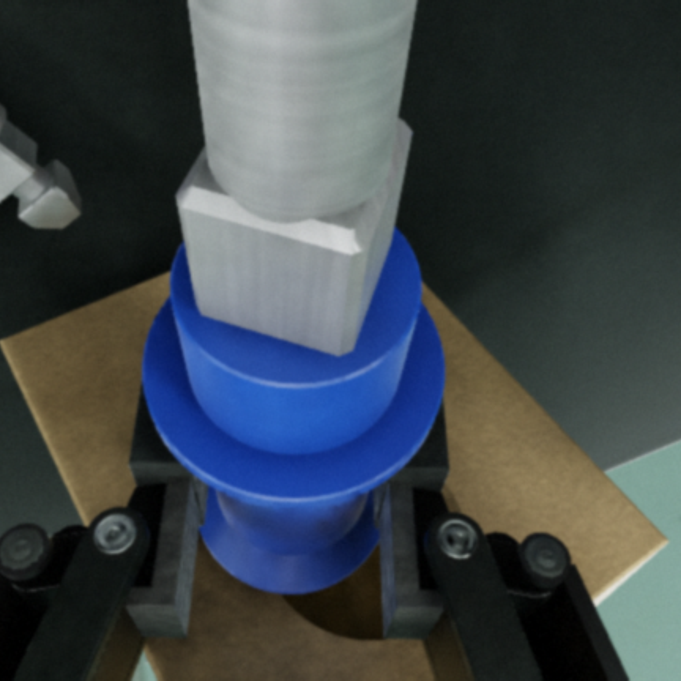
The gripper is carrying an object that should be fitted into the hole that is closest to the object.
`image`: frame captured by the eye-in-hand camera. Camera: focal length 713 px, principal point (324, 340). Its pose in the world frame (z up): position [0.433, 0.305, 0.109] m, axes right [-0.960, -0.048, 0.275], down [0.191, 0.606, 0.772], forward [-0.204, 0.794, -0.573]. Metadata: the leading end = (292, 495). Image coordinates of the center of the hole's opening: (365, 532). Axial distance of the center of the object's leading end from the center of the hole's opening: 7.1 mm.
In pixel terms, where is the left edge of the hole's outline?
(263, 518)
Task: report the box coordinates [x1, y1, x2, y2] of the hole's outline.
[262, 442, 467, 640]
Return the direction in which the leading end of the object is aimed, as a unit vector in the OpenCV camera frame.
[-0.05, 0.53, 0.85]
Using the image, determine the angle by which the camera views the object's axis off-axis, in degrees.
20°
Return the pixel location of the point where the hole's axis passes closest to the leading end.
(369, 515)
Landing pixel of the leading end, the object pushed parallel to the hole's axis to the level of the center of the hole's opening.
(291, 512)
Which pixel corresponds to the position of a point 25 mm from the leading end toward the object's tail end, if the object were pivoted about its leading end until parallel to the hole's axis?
(294, 416)
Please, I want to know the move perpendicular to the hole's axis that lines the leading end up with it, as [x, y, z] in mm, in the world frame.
[-11.3, 0.0, 6.7]
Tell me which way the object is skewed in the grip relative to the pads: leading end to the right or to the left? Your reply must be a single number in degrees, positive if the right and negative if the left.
0
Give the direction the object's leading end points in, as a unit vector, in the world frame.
[-0.03, 1.00, -0.09]
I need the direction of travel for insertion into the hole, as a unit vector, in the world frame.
[0.00, 1.00, 0.00]
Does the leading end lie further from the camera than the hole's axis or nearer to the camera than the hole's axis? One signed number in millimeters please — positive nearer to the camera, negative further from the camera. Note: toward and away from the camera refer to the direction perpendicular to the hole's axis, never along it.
-1.8
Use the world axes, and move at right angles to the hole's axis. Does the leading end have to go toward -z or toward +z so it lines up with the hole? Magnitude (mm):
+z, 6.7 mm
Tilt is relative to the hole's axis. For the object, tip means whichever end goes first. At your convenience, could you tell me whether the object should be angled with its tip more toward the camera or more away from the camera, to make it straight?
Toward
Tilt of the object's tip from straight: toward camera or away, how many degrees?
Away, 5°
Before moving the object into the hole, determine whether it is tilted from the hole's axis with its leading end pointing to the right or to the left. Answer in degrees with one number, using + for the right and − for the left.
-1
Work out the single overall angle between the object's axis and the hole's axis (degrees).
5°
